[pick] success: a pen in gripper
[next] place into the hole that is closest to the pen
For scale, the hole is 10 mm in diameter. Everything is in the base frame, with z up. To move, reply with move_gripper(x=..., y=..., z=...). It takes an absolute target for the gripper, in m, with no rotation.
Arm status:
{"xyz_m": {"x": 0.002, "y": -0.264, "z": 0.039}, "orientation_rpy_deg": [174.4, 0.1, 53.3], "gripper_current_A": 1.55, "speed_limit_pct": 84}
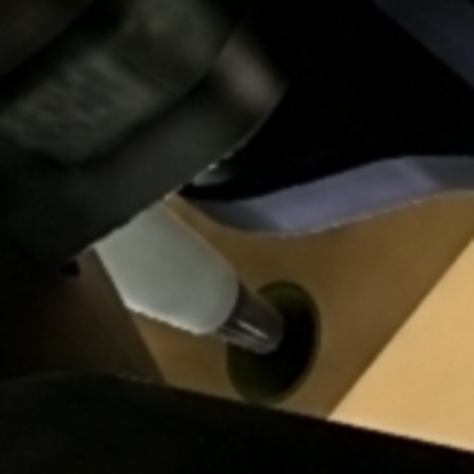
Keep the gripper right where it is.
move_gripper(x=0.002, y=-0.264, z=0.039)
